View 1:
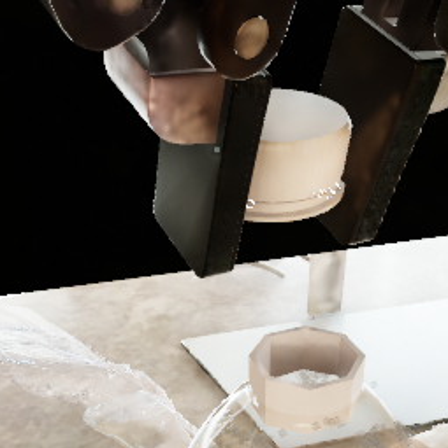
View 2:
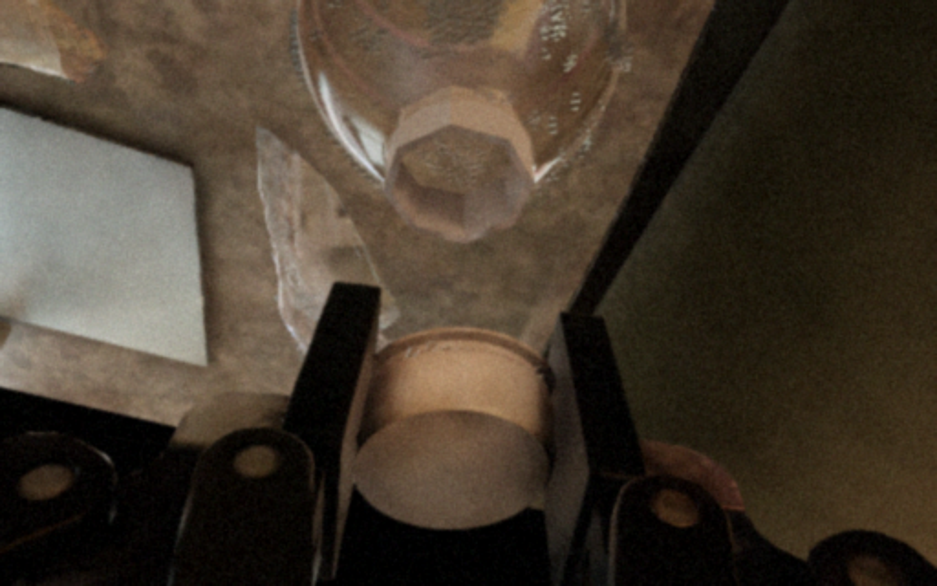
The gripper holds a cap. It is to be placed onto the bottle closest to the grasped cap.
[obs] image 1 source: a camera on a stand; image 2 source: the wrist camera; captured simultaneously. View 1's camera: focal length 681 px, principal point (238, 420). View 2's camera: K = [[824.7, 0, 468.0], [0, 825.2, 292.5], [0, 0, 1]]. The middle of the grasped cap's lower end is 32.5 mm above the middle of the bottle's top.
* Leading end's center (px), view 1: (266, 187)
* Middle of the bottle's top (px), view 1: (307, 355)
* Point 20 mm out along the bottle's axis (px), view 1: (311, 269)
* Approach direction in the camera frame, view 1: [0.02, 0.78, 0.62]
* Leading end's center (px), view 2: (456, 398)
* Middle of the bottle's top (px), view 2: (457, 187)
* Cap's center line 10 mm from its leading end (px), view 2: (456, 452)
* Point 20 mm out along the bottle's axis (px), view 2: (456, 274)
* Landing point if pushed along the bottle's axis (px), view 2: (457, 248)
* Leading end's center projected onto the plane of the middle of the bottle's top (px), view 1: (265, 330)

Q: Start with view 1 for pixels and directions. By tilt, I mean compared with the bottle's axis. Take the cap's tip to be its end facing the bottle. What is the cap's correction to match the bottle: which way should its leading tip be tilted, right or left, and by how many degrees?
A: Right, 3 degrees

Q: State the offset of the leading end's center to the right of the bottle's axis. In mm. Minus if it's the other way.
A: -9.2

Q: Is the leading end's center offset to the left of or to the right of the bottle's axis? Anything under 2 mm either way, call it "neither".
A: Left

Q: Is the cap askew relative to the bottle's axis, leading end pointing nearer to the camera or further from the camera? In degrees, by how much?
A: Further, 5°

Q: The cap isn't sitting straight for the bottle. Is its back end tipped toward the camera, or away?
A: Toward

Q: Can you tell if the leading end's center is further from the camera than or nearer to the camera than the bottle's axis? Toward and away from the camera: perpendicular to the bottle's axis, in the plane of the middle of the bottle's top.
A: Further

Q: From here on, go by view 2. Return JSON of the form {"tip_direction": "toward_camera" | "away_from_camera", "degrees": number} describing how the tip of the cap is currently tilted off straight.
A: {"tip_direction": "away_from_camera", "degrees": 5}

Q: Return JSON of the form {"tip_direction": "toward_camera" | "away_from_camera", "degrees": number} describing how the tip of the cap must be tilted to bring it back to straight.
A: {"tip_direction": "toward_camera", "degrees": 5}
